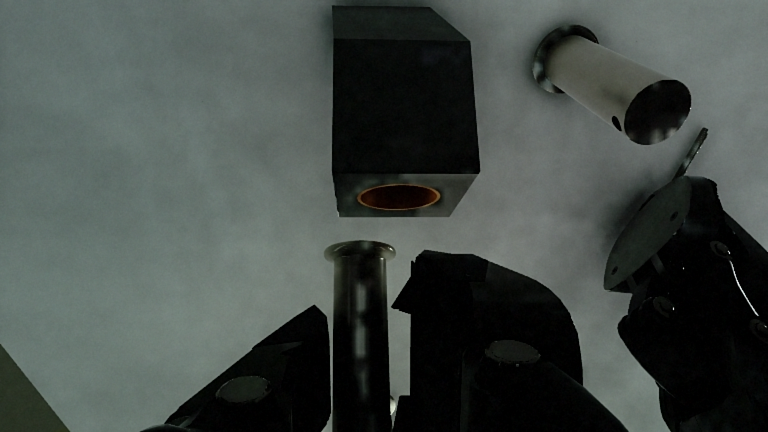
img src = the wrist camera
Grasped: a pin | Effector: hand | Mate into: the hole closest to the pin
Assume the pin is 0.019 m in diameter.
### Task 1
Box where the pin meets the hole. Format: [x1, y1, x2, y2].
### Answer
[120, 22, 530, 432]
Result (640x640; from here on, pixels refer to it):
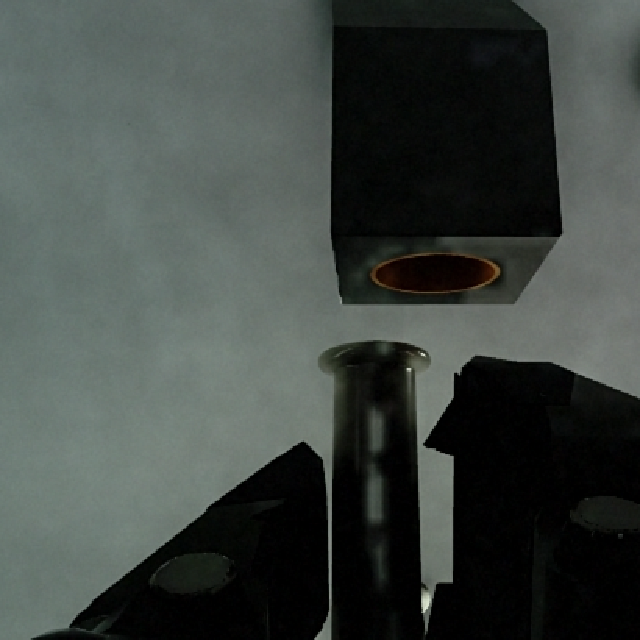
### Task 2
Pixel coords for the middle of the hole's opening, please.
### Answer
(435, 274)
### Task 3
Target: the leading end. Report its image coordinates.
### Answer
(374, 355)
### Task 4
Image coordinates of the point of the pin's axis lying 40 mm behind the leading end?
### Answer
(377, 610)
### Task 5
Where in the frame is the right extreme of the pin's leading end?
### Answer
(430, 353)
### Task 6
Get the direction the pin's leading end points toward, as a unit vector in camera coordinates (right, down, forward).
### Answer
[-0.03, -0.94, 0.33]
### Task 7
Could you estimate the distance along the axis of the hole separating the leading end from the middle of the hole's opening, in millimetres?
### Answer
15.4 mm
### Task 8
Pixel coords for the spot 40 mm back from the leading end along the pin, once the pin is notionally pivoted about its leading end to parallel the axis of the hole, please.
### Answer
(375, 609)
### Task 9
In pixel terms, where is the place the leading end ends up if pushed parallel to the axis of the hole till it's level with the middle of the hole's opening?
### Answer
(374, 268)
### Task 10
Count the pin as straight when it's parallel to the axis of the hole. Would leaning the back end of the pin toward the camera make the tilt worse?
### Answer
Yes
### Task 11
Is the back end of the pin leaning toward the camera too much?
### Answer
Yes
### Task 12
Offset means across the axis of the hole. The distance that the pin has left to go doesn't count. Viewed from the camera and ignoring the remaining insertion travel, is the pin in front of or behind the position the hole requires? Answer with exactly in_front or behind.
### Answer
in_front
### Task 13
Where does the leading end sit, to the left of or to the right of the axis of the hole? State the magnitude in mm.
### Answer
left, 10.8 mm
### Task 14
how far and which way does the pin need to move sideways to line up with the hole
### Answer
10.8 mm right
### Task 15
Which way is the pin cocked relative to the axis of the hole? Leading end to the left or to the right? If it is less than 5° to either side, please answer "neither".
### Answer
neither
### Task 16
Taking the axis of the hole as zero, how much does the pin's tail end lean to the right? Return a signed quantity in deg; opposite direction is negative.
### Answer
1
